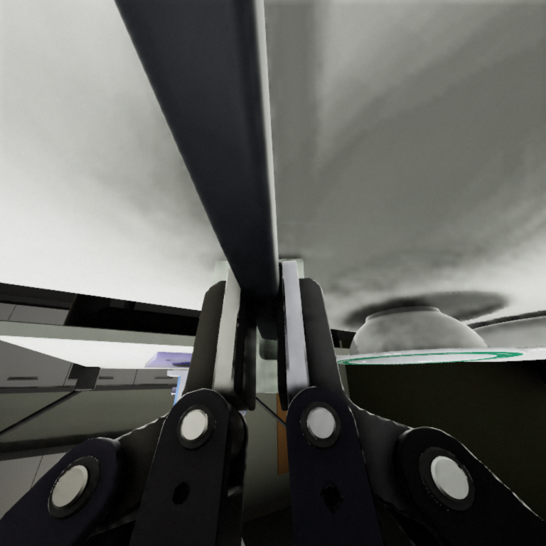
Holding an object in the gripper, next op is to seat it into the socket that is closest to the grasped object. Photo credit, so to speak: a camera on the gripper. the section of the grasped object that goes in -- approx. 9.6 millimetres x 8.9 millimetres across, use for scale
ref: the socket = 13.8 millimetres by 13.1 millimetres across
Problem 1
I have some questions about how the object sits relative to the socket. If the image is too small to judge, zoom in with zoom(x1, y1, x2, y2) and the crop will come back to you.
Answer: zoom(230, 280, 330, 380)
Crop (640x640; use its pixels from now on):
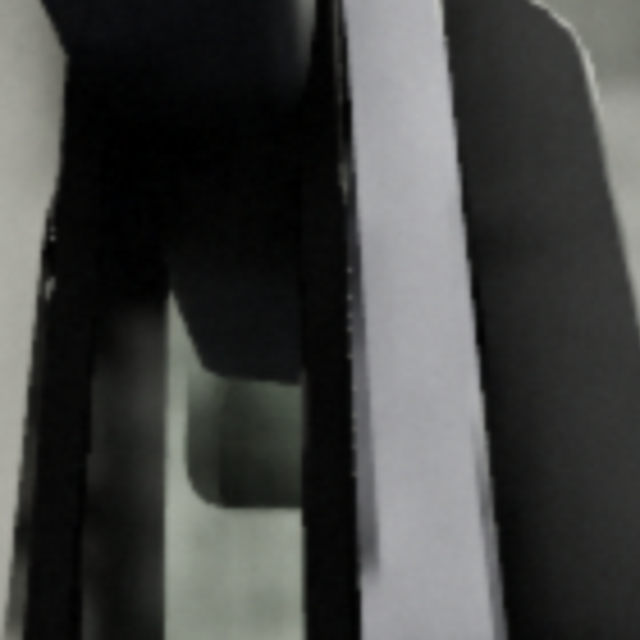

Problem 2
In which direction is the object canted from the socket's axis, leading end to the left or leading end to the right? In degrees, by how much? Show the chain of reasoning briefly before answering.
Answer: Leading end at [266, 324]
30 mm back along its center line: [225, 156]
If it were straight, that would be at [212, 208]
The difference has a component of 12.2 px to the right
At about 19.2 px/mm, that's 12.2 / 19.2 = 0.6 mm
Its rear end leans asin(0.6 / 30) = 1° that way, so its leading end points to the left
So: left, 1°

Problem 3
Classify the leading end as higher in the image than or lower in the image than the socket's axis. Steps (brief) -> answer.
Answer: Leading end at [266, 324], socket at [275, 417]
Gap along the axis ≈ 10.0 mm
Pushed straight in, it lands at [278, 350]
Its miss has a component of 67.9 px toward the top of the picture
Scale that way ≈ 13.45 px/mm
Offset = 67.9 / 13.45 = 5.0 mm
So: higher

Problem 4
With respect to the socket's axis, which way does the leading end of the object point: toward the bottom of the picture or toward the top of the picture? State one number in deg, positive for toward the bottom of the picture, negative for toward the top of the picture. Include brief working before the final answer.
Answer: Leading end at [266, 324]
30 mm back along its center line: [225, 156]
If it were straight, that would be at [212, 208]
The difference has a component of 53.0 px toward the top of the picture
At about 18.63 px/mm, that's 53.0 / 18.63 = 2.8 mm
Its rear end leans asin(2.8 / 30) = 5° that way, so its leading end points toward the bottom of the picture
So: 5

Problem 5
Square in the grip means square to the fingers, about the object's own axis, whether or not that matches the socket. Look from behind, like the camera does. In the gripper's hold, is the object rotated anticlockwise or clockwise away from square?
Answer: It's rotated clockwise by 8 degrees.

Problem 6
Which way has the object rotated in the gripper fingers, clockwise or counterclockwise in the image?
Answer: Clockwise

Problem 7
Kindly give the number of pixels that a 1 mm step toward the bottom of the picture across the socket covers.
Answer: 13.7

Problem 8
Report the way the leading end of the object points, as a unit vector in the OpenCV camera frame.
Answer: [0.07, 0.53, 0.85]

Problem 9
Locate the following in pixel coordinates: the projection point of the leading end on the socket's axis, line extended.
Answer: [263, 398]
